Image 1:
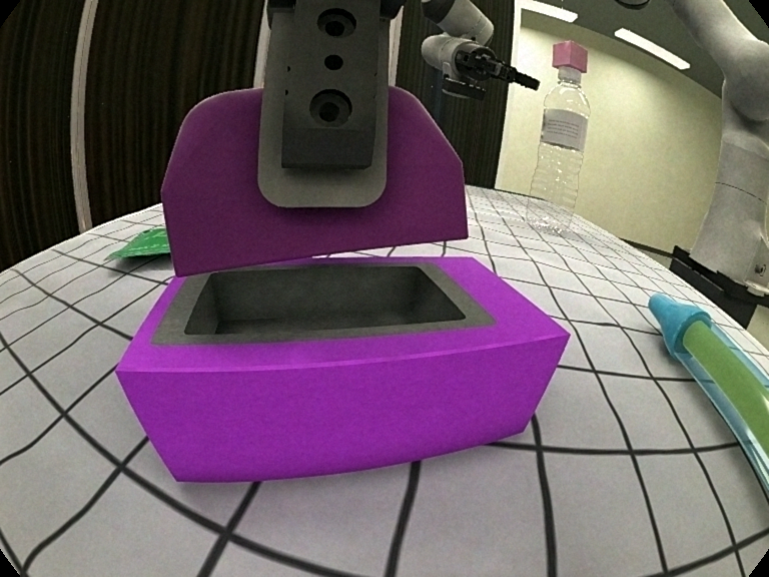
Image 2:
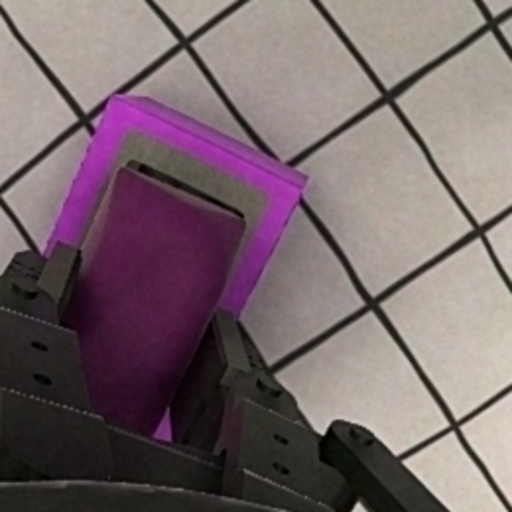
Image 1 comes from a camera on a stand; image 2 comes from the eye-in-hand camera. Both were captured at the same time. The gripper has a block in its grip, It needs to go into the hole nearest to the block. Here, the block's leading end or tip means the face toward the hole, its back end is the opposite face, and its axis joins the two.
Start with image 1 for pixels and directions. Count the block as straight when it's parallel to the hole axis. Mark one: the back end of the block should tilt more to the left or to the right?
right
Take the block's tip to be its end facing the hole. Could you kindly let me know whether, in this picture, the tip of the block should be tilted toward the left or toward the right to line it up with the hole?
The tip should be tilted toward the left.
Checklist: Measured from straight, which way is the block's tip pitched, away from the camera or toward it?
The tip is pitched 13° toward the camera.
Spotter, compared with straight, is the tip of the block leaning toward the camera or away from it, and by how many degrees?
Toward the camera, 13°
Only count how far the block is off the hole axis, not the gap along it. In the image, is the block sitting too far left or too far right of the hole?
Left
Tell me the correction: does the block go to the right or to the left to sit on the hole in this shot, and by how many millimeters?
To the right, 1 millimeter
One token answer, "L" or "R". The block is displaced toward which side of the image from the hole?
L
